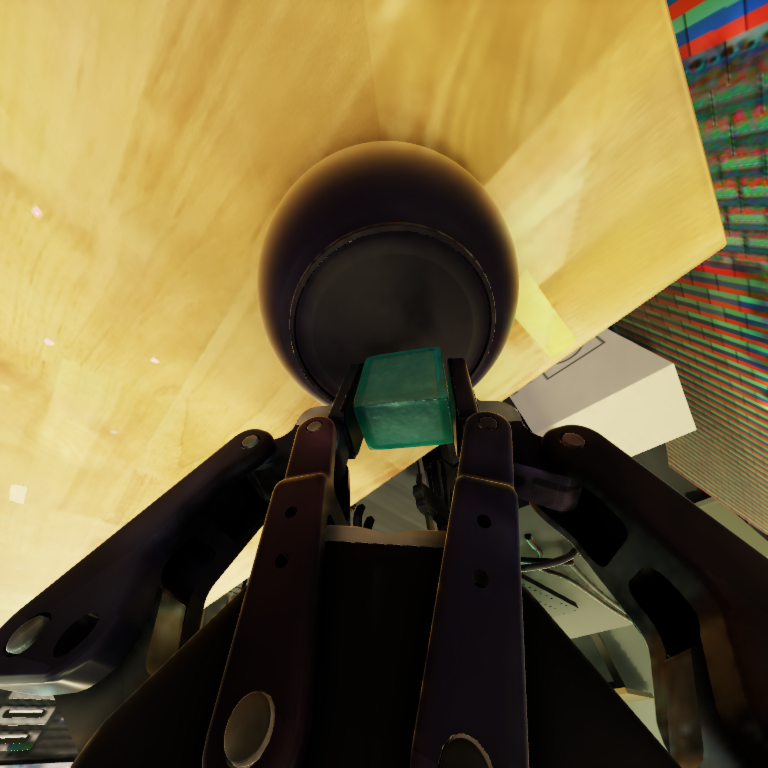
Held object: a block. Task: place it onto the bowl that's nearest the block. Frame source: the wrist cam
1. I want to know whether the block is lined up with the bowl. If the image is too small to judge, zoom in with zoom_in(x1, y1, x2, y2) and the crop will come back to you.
zoom_in(190, 50, 630, 490)
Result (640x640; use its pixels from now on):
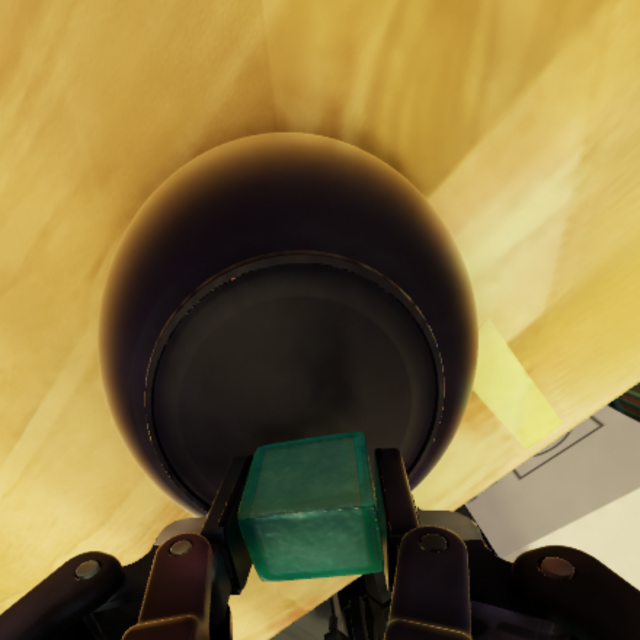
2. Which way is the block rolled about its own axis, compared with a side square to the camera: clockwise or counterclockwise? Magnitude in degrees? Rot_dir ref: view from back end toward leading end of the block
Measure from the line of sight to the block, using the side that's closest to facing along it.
14 degrees counterclockwise
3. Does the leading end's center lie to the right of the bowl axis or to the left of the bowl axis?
right
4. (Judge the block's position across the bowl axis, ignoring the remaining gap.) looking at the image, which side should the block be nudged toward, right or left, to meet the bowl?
left
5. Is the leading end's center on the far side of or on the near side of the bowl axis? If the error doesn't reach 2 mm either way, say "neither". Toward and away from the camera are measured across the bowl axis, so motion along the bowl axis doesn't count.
far side
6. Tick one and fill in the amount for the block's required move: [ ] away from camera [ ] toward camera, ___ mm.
Toward camera, 7.0 mm
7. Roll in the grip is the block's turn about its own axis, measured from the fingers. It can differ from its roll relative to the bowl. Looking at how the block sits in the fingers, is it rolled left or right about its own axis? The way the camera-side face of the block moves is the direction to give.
left
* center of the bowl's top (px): (295, 423)
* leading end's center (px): (316, 470)
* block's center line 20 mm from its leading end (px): (313, 510)
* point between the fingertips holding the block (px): (316, 478)
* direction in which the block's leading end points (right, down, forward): [0.10, -0.58, 0.80]
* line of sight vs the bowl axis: 26 degrees
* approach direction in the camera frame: [-0.05, -0.57, 0.82]
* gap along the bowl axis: 22.1 mm
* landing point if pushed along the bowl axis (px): (308, 438)
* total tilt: 9 degrees
